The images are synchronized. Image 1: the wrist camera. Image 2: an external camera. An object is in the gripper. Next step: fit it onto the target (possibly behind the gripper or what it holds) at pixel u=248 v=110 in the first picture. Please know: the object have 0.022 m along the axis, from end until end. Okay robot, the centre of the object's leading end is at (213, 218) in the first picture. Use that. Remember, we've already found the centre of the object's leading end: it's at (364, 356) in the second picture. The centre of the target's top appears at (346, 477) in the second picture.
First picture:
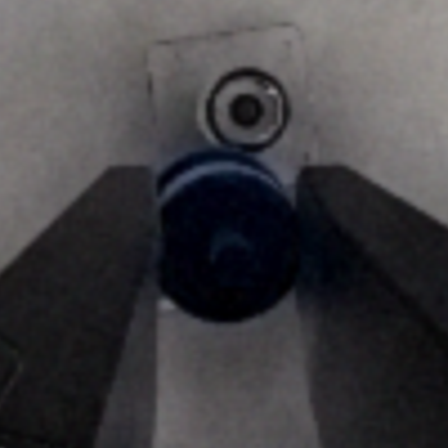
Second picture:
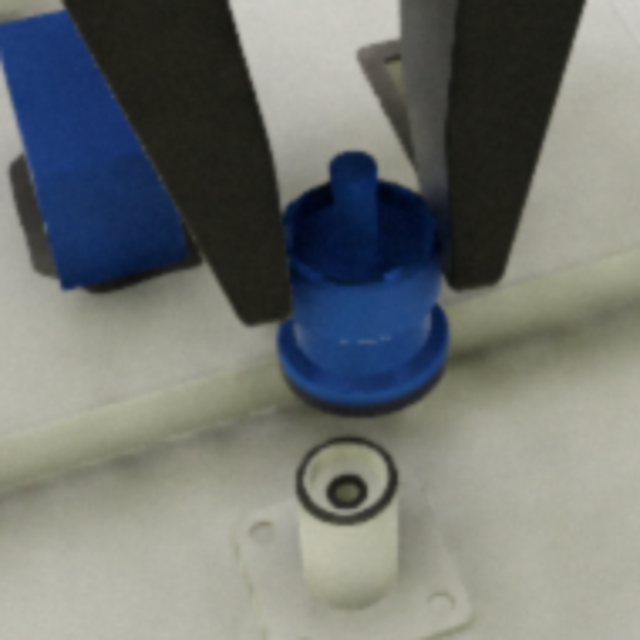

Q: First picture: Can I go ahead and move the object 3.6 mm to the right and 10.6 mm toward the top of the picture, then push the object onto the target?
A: Not yet. Swing the object's tail end 6° toward the top of the picture, pivoting on its leading end. Then make that move, and guide it straight on.
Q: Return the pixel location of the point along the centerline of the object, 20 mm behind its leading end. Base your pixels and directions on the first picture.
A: (232, 261)
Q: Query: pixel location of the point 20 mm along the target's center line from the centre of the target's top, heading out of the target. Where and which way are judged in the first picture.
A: (273, 106)
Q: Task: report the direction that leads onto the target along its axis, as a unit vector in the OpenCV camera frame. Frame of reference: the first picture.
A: [-0.01, 0.10, 0.99]
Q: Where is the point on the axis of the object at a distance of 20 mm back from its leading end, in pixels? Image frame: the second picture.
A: (353, 183)
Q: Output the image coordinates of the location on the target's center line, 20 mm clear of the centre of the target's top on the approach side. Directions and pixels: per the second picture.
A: (338, 331)
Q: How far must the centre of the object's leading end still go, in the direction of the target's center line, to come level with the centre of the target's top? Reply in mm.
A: 1.6 mm
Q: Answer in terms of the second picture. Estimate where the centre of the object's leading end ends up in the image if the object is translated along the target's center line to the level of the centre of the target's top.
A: (365, 367)
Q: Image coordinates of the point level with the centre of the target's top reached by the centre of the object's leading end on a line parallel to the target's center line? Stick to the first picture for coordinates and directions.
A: (212, 217)
